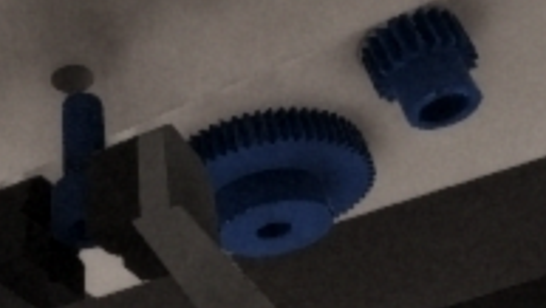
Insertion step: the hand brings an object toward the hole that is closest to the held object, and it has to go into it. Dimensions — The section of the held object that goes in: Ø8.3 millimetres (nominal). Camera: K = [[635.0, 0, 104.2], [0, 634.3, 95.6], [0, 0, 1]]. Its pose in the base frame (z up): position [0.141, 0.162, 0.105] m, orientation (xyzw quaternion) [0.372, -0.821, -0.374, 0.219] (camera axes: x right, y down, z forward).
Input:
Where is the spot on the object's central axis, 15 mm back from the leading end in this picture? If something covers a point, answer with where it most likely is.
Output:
(86, 165)

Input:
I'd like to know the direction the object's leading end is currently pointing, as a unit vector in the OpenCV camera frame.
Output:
[-0.07, -0.73, 0.68]

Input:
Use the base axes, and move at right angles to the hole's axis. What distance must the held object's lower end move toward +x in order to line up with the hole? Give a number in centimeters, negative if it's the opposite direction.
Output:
0.10

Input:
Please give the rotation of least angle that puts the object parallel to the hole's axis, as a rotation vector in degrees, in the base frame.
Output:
[-2, -4, 0]

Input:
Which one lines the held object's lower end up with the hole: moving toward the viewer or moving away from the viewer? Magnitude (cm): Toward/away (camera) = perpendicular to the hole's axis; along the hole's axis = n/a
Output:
0.00 cm

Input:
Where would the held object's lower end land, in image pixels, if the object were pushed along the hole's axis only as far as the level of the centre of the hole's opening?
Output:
(80, 79)

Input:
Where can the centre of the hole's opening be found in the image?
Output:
(72, 79)

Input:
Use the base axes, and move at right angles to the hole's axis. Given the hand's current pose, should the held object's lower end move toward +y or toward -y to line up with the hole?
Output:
+y

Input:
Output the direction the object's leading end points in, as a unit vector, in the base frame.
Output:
[-0.07, 0.04, -1.00]

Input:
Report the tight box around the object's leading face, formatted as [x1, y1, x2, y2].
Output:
[62, 91, 102, 118]

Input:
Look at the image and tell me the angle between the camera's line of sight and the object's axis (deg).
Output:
48°

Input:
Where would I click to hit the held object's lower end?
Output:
(82, 105)

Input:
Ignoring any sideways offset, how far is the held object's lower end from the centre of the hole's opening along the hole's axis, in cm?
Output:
0.68 cm

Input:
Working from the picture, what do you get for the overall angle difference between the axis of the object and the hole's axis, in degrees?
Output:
4°
